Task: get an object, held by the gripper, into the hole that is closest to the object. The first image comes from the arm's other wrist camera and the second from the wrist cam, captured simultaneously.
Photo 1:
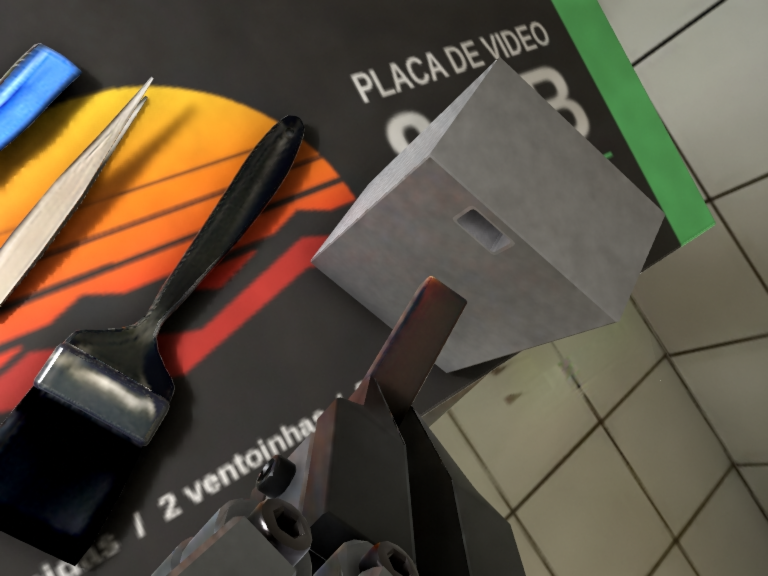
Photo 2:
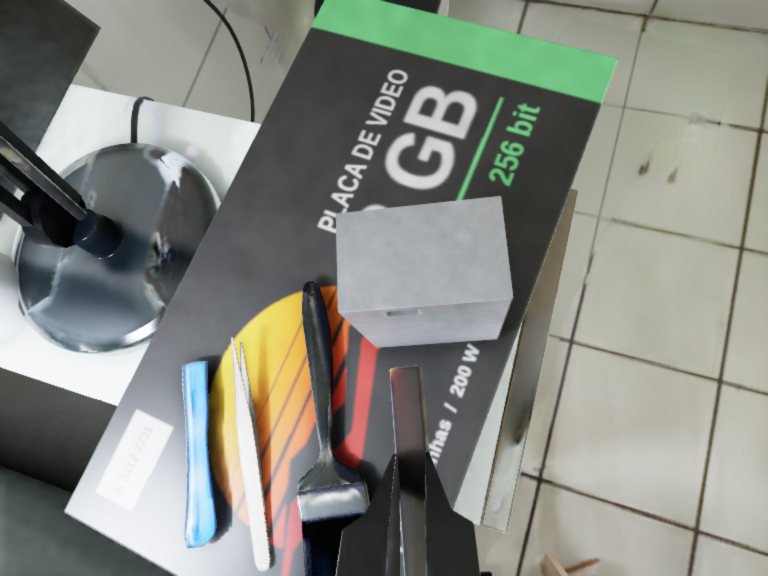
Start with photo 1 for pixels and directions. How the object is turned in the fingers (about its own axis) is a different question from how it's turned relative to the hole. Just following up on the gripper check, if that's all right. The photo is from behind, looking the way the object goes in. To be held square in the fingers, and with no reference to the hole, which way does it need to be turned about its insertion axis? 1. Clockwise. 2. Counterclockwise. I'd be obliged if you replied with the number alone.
1
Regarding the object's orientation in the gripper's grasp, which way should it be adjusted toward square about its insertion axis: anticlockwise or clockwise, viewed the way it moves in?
Clockwise
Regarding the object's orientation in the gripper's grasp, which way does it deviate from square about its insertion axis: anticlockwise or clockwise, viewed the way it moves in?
Anticlockwise
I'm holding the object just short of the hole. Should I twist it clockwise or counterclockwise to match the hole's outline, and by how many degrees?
Clockwise, 7 degrees.
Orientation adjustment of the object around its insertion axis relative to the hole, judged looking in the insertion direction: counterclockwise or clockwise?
clockwise
